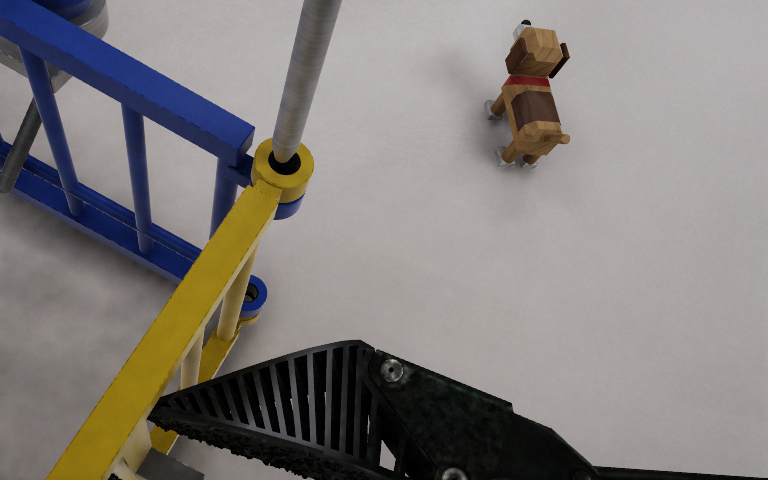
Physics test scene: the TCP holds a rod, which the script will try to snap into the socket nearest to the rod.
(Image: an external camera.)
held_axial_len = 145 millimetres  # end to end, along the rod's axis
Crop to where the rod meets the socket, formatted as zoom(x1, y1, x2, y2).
zoom(210, 60, 350, 200)
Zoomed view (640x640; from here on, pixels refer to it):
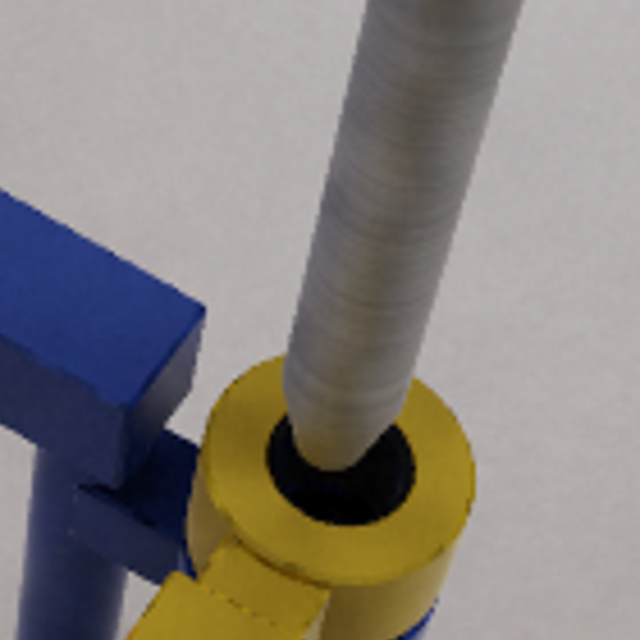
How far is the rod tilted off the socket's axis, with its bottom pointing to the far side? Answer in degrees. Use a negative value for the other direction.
-2
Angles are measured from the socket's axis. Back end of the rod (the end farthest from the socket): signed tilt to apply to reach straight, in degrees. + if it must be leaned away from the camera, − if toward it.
-2°
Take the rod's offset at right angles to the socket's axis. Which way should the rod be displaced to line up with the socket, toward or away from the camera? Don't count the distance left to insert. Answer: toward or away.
away
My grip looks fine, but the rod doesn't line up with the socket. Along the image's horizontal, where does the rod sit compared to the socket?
To the left of it.
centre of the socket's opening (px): (341, 461)
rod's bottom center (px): (329, 441)
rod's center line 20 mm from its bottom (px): (396, 186)
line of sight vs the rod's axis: 35 degrees
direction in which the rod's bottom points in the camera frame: [-0.28, 0.44, 0.85]
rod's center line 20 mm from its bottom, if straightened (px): (395, 196)
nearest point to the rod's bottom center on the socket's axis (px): (352, 423)
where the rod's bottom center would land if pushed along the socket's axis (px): (318, 479)
